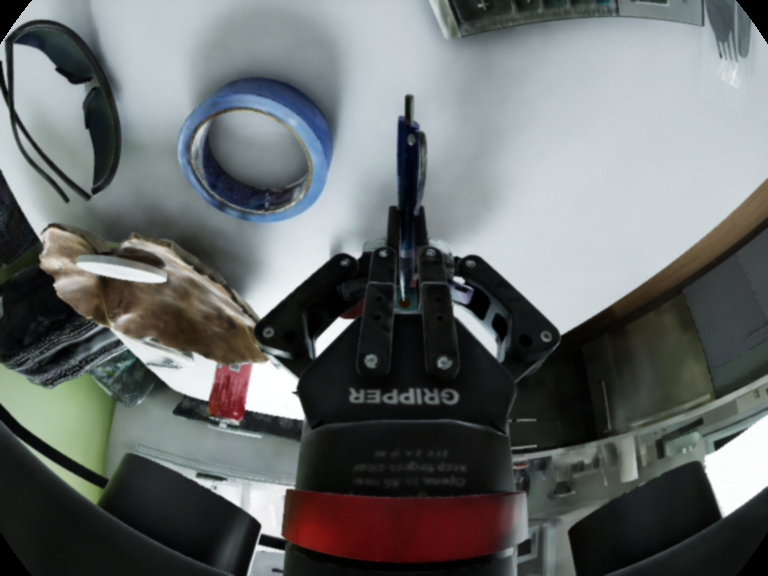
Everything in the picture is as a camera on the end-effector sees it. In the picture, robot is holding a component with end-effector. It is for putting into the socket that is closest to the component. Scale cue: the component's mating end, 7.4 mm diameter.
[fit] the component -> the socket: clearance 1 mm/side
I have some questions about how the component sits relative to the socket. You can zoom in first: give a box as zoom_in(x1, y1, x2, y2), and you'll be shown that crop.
zoom_in(360, 230, 460, 330)
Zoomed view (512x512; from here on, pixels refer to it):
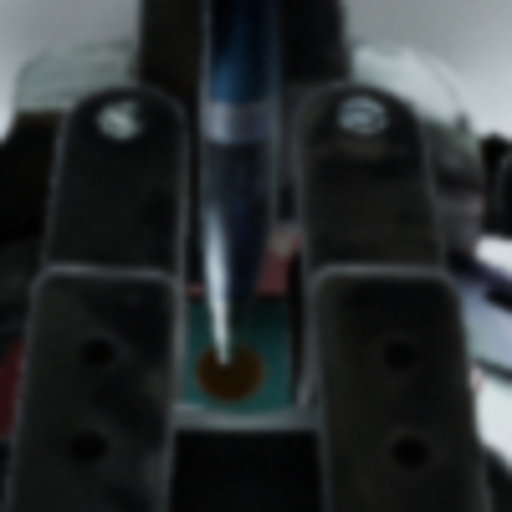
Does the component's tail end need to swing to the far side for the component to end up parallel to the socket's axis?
no
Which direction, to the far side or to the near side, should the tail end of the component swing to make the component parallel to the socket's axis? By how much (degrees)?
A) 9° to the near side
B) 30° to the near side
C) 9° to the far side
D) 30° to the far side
A
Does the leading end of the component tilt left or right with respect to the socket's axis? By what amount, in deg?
right, 1°
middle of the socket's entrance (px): (229, 371)
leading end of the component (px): (226, 355)
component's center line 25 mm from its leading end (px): (231, 230)
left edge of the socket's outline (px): (195, 369)
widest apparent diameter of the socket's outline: 66 px
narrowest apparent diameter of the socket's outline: 56 px
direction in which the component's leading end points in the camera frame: [0.02, 0.67, 0.74]
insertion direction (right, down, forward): [0.03, 0.55, 0.84]
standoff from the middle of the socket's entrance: 5 mm
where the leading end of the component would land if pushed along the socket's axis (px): (225, 372)
